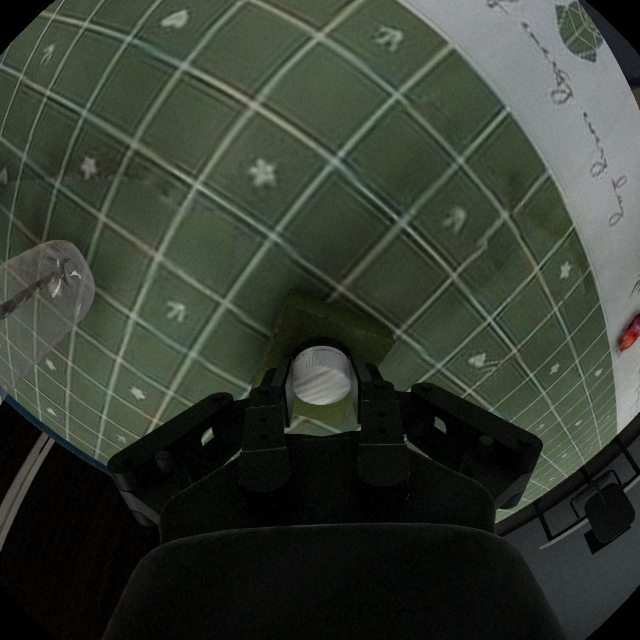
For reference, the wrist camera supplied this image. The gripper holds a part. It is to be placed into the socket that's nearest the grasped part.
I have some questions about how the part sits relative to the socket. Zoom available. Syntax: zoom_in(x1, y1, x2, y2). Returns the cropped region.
zoom_in(260, 310, 380, 430)
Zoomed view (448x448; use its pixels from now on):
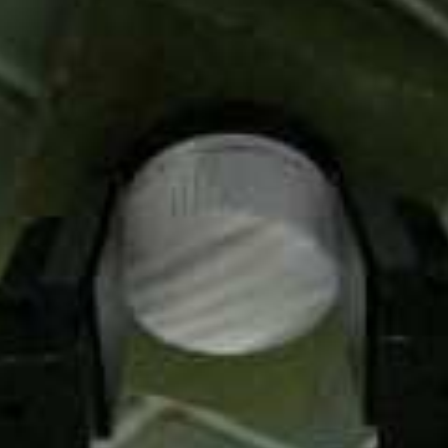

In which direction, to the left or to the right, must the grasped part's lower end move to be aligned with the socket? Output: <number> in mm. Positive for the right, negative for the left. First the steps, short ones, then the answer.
Leading end at (228, 211), socket at (228, 195)
Gap along the axis ≈ 4.0 mm
Pushed straight in, it lands at (227, 194)
Its miss has a component of 1.0 px to the left
Scale that way ≈ 6.49 px/mm
Offset = 1.0 / 6.49 = 0.2 mm
So: 0.2

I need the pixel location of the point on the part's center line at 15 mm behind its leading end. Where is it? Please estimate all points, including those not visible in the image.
(231, 285)

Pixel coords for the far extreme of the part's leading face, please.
(232, 279)

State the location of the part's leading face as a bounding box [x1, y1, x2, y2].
[125, 132, 332, 279]

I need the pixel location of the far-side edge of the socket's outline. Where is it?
(233, 277)

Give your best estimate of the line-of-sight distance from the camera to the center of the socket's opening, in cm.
16.5 cm

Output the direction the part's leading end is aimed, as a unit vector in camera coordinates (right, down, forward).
[-0.03, -0.58, 0.81]

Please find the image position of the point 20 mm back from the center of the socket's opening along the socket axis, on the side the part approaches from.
(234, 284)

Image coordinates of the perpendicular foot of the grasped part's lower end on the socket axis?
(229, 211)

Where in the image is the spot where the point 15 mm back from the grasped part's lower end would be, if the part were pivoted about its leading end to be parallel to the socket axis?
(232, 279)
